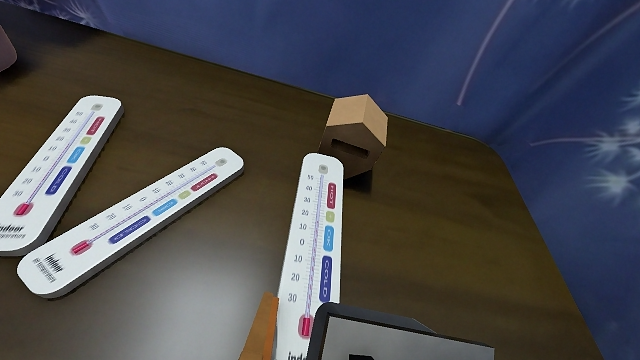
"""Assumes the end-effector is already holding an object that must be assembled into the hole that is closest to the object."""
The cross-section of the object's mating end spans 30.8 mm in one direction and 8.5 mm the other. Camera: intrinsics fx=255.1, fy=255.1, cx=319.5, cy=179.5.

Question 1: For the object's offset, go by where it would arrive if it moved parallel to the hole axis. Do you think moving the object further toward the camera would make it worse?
No
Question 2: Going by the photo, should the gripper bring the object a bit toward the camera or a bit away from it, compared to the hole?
A bit toward the camera, 3.1 mm.
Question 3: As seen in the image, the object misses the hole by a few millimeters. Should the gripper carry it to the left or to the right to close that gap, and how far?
To the right, 18.4 mm
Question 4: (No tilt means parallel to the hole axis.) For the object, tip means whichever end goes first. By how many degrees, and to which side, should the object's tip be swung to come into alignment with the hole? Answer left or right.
7 degrees, right
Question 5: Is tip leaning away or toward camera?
away
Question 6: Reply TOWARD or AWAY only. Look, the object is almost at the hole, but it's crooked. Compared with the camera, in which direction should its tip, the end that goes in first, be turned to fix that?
TOWARD
